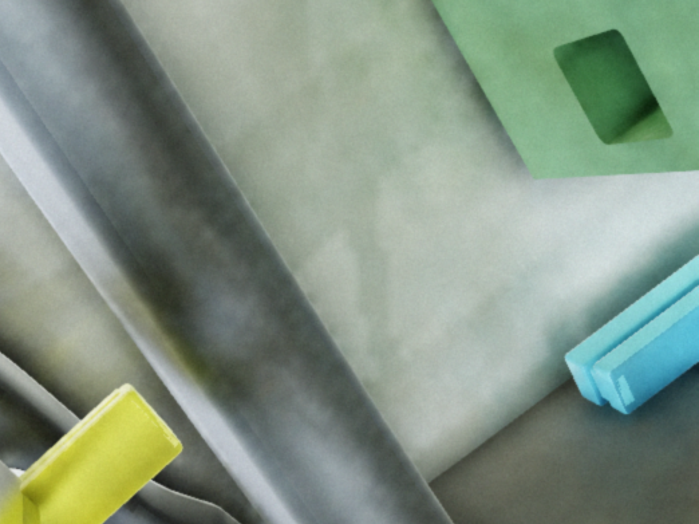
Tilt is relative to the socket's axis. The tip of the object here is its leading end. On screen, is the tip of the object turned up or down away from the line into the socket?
up
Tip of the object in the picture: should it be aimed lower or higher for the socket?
lower
